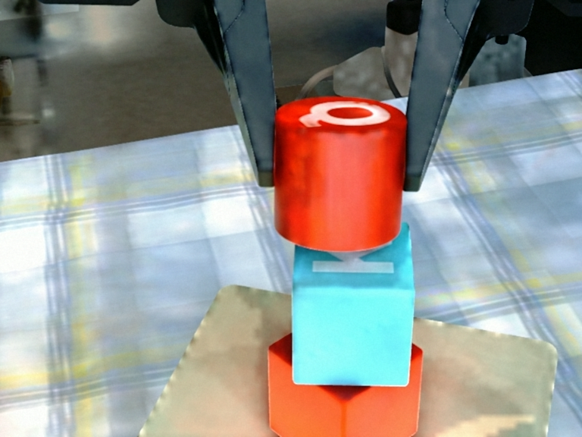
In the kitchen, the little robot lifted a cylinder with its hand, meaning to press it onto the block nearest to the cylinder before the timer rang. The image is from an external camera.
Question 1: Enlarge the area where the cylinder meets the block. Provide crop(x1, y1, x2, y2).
crop(190, 80, 460, 350)
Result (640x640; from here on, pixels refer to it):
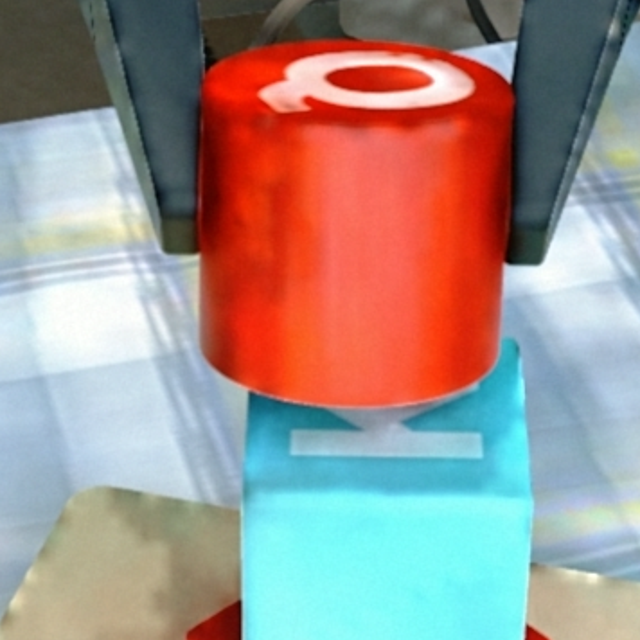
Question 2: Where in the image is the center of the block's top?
(385, 412)
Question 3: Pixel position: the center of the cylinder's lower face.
(348, 350)
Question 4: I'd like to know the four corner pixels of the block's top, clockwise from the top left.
(249, 329), (520, 333), (535, 504), (239, 499)
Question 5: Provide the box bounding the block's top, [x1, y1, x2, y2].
[239, 329, 535, 504]
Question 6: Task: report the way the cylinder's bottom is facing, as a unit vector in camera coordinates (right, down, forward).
[-0.02, 0.93, 0.38]
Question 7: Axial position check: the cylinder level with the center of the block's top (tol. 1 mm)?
no
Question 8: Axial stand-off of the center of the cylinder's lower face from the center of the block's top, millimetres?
8.0 mm
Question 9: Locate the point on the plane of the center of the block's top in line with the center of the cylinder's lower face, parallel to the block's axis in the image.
(347, 413)
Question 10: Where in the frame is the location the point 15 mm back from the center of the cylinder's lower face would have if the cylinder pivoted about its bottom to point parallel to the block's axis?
(350, 225)
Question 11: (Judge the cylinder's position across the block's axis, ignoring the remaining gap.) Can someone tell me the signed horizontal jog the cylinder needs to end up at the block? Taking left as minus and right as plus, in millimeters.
+4.0 mm
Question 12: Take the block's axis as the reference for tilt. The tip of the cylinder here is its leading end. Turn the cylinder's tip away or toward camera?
away
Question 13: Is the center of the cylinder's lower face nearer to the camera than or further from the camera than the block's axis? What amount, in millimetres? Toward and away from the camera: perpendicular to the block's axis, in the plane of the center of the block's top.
0.3 mm nearer
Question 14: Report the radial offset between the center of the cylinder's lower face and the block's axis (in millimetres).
4.0
